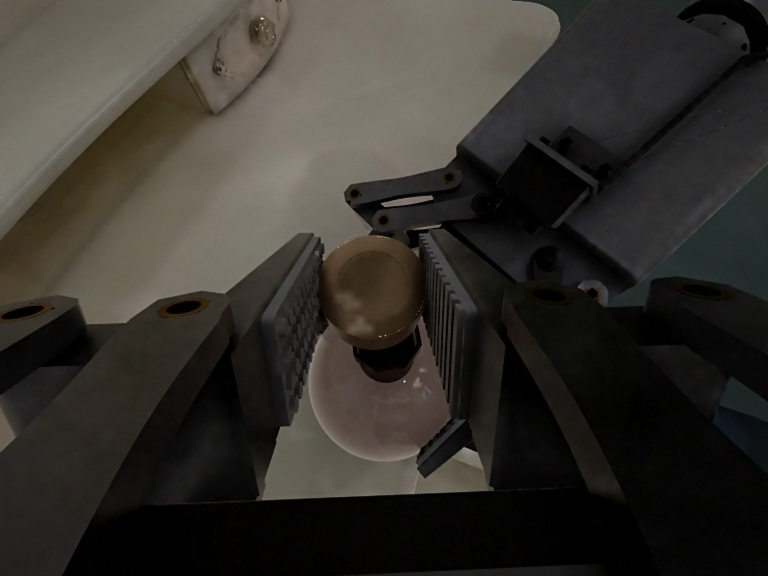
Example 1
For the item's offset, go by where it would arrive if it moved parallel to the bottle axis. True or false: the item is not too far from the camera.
False

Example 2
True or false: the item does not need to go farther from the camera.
True

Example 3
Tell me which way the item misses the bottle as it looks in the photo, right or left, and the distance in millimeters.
Left, 3 millimeters

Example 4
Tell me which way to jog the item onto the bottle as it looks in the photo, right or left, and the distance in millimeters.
Right, 3 millimeters

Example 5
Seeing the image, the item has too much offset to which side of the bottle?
The left
